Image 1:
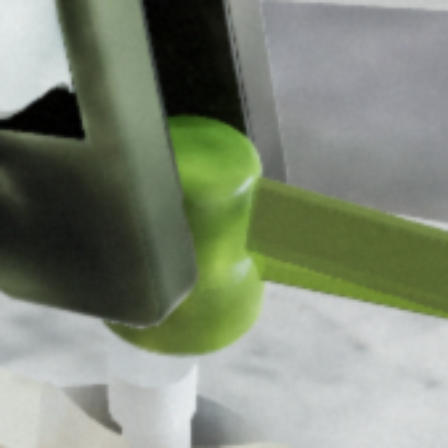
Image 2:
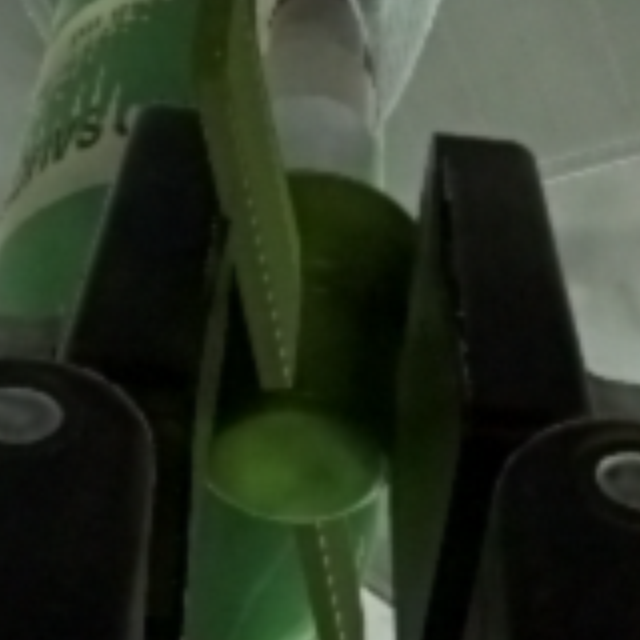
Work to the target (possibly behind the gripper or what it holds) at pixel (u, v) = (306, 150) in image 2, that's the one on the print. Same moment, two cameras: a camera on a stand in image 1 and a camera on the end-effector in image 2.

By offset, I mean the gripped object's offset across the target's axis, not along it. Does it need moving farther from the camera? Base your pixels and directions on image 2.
No.
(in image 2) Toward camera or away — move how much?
2.5 mm toward the camera.
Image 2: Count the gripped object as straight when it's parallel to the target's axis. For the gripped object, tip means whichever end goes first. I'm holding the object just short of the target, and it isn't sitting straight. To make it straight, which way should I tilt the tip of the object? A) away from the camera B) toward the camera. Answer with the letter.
A
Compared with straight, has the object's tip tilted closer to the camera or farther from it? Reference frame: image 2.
Closer to the camera.
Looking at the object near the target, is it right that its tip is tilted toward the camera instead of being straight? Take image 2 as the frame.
Yes
